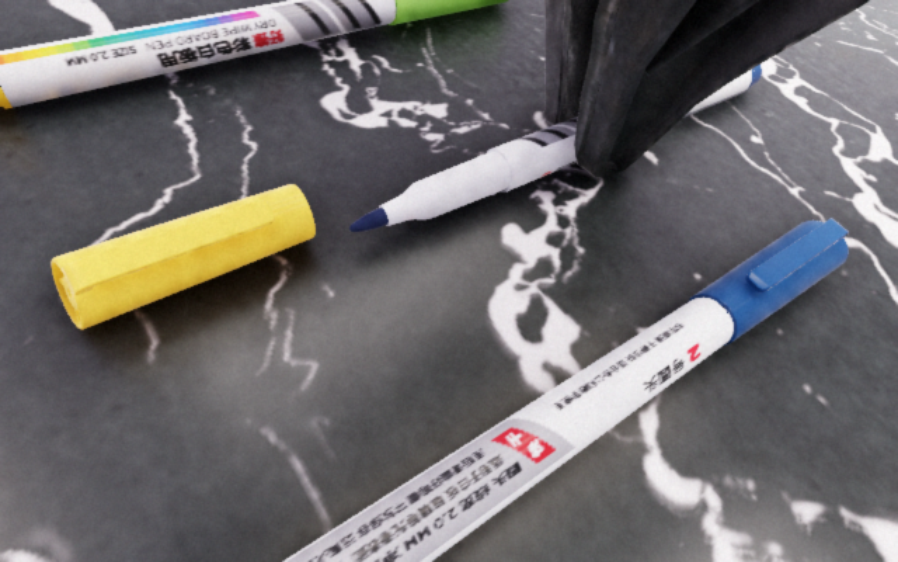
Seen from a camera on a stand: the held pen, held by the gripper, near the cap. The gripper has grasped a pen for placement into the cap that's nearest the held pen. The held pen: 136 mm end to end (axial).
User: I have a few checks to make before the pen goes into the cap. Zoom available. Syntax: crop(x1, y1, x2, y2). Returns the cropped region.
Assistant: crop(280, 100, 540, 360)
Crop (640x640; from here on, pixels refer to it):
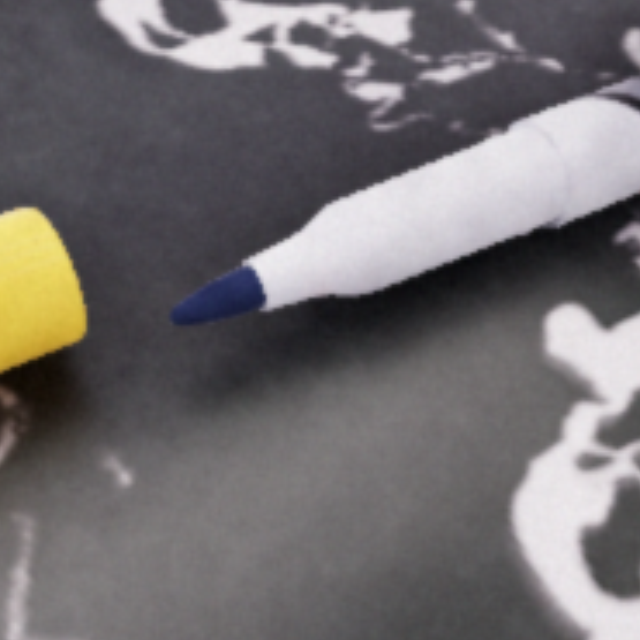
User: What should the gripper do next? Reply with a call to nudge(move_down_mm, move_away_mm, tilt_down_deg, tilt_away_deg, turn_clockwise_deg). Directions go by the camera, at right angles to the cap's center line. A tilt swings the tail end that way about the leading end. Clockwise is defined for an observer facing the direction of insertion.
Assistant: nudge(-6.3, 4.8, 0, -1, 0)
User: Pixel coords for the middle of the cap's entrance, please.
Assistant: (53, 274)
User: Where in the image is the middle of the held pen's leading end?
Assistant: (170, 319)
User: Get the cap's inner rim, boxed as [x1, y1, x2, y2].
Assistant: [26, 216, 82, 330]
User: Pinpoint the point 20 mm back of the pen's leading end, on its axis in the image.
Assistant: (381, 236)
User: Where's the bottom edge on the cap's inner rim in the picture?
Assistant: (77, 331)
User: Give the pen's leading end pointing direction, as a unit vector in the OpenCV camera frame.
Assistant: [-0.80, 0.39, -0.46]
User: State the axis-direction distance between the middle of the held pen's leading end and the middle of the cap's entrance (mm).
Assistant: 5.7 mm
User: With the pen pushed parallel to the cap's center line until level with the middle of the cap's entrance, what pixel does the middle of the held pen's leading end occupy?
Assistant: (102, 345)
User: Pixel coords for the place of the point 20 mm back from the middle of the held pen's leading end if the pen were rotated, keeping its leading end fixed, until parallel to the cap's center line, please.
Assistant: (383, 237)
